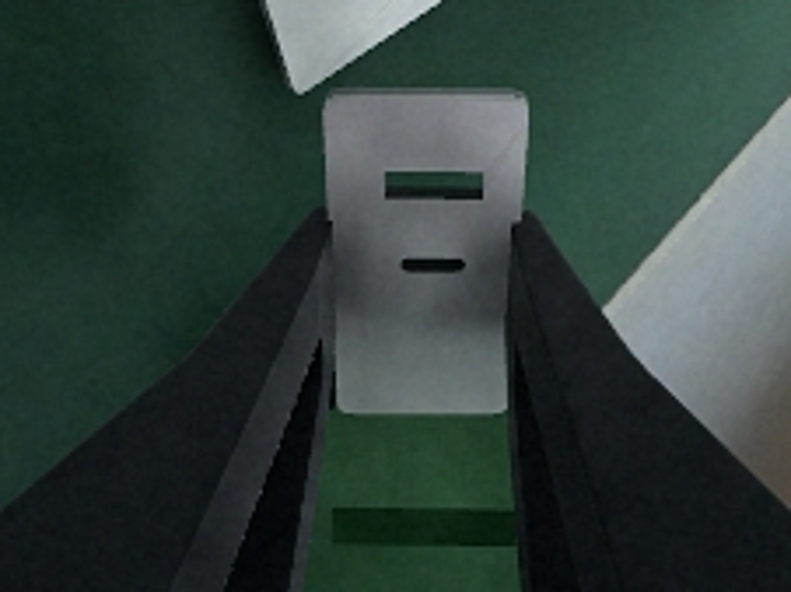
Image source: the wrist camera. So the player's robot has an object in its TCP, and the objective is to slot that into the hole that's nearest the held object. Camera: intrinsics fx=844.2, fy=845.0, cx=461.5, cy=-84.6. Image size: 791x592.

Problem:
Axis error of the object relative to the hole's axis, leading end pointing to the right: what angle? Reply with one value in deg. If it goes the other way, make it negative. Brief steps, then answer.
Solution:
Leading end at [423, 406]
50 mm back along its center line: [426, 99]
If it were straight, that would be at [419, 71]
The difference has a component of 6.4 px to the right
At about 8.77 px/mm, that's 6.4 / 8.77 = 0.7 mm
Its rear end leans asin(0.7 / 50) = 1° that way, so its leading end points to the left
Final answer: -1
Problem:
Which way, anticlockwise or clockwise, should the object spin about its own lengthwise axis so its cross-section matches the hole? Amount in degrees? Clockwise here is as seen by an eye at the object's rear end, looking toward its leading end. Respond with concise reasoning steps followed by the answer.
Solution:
Across its leading end, its midline runs from [338, 406] to [506, 406]
Matched to the hole, that would run from [339, 404] to [506, 409]
So it's rolled about 2° anticlockwise
Final answer: Clockwise, 2°
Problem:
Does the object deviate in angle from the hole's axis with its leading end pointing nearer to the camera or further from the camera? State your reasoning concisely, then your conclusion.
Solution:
If it were straight, the object would be seen about 43° from end-on
It's seen about 36° from end-on
Its rear end leans 43 - 36 = 7° nearer to the camera, so its leading end points further from the camera
Final answer: Further
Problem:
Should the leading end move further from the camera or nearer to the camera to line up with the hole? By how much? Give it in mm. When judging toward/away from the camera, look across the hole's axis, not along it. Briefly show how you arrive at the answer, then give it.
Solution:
Leading end at [423, 406], hole at [422, 526]
Gap along the axis ≈ 18.2 mm
Pushed straight in, it lands at [424, 508]
Its miss has a component of 18.4 px further from the camera
Scale that way ≈ 6.97 px/mm
Offset = 18.4 / 6.97 = 2.6 mm
Final answer: Nearer, 2.6 mm
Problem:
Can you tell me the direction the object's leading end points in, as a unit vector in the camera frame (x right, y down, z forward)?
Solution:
[-0.03, 0.92, 0.40]
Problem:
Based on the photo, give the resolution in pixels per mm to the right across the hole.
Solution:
7.3
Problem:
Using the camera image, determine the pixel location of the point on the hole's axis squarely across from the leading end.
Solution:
[421, 423]
